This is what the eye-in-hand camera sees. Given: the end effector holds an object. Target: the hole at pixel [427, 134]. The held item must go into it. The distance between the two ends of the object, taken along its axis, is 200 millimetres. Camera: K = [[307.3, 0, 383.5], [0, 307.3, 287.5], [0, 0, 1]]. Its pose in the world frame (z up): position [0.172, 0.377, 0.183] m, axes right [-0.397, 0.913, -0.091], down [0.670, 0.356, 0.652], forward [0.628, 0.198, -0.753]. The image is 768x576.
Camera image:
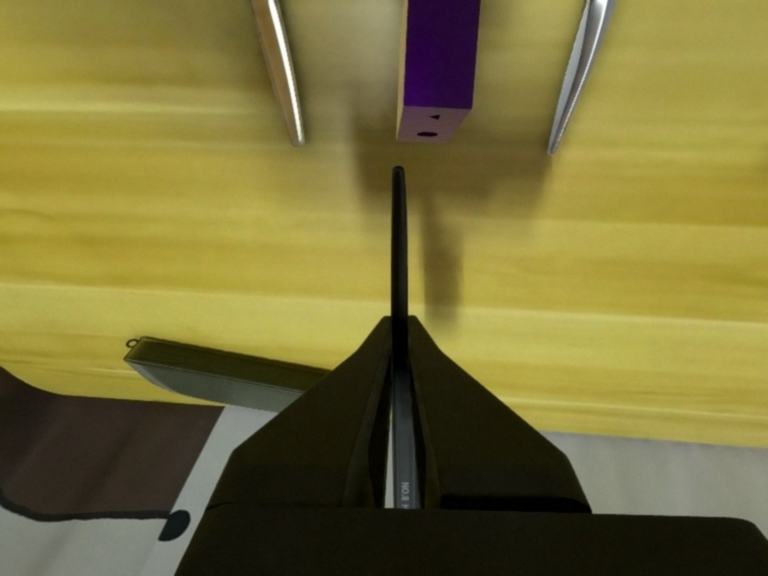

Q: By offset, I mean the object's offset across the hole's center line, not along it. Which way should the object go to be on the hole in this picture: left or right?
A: right

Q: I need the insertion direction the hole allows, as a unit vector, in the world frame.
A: [-0.77, -0.35, -0.53]

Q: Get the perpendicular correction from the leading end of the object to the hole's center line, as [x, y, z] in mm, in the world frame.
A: [-3.6, 9.1, -0.6]

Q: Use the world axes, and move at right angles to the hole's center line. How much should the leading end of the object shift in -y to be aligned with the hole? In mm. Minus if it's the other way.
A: -9.1

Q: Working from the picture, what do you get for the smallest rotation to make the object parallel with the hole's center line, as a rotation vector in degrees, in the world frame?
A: [1, 1, -3]

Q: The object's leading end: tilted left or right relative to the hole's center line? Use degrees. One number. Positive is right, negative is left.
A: -3

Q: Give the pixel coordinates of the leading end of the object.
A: x=398, y=165

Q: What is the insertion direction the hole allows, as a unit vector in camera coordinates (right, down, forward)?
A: [0.04, -0.99, -0.16]

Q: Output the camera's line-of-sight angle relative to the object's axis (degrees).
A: 77°

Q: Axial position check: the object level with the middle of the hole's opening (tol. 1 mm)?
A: No

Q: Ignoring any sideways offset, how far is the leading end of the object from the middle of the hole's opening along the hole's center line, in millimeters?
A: 11.1 mm

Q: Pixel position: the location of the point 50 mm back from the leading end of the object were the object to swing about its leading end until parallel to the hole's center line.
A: x=392, y=301

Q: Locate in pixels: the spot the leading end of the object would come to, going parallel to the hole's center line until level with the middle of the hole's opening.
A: x=399, y=133

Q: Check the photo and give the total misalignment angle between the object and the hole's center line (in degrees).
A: 3°
